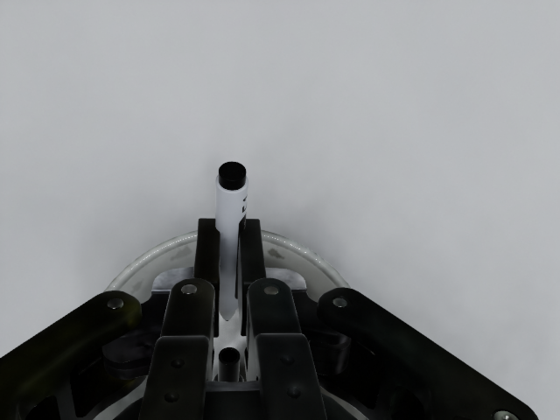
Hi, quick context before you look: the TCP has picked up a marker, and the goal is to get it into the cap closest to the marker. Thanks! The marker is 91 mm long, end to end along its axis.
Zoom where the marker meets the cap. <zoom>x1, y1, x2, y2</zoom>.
<zoom>160, 240, 310, 390</zoom>
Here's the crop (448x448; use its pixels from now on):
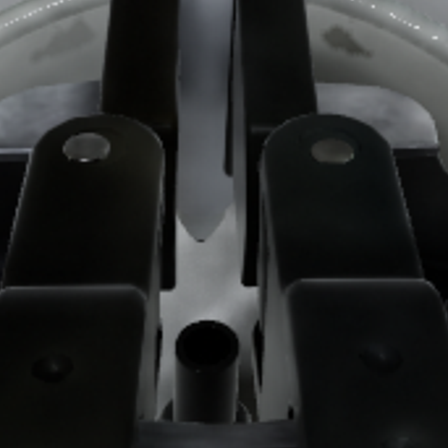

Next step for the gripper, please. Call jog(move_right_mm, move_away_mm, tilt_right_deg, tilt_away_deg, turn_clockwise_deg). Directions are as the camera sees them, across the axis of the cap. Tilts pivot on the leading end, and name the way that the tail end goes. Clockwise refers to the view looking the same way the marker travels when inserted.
jog(1.6, 5.0, 0, 12, 0)
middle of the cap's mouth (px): (207, 345)
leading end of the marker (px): (200, 241)
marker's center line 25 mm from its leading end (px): (203, 148)
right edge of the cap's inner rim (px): (231, 345)
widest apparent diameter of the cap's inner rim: 48 px
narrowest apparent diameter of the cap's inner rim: 39 px
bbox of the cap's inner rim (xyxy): [183, 326, 231, 365]
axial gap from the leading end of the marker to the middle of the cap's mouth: 30.7 mm
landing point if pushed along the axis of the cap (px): (196, 372)
